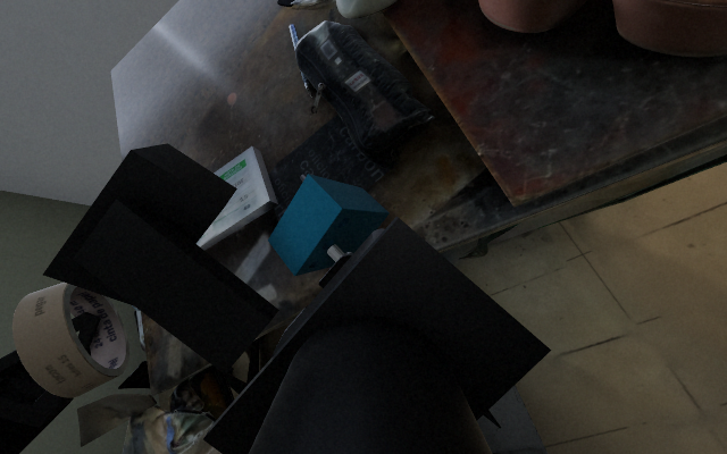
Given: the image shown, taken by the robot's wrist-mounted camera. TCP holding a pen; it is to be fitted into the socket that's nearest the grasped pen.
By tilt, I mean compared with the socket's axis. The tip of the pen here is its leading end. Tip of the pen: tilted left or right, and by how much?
Left by 2°

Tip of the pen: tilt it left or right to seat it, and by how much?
Right by 2°

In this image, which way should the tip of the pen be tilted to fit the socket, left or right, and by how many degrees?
Right, 2 degrees
